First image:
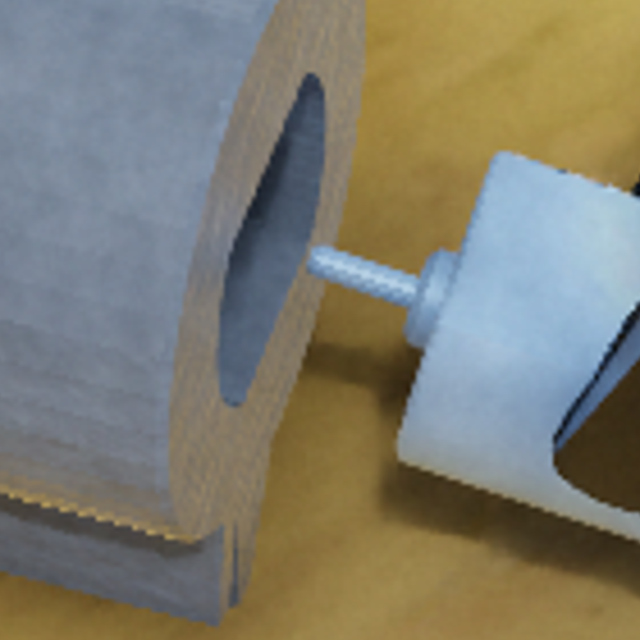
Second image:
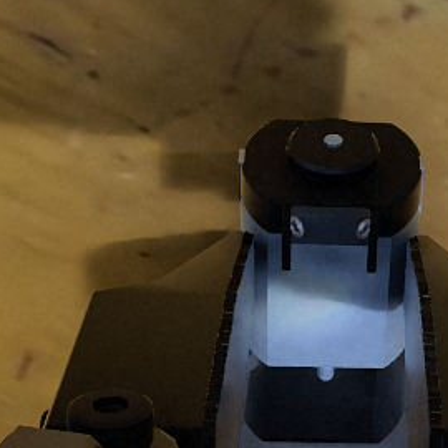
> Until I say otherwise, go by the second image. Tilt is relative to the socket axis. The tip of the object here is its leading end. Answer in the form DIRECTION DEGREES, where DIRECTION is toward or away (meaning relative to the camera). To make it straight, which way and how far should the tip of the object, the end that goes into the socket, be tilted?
away 8.2
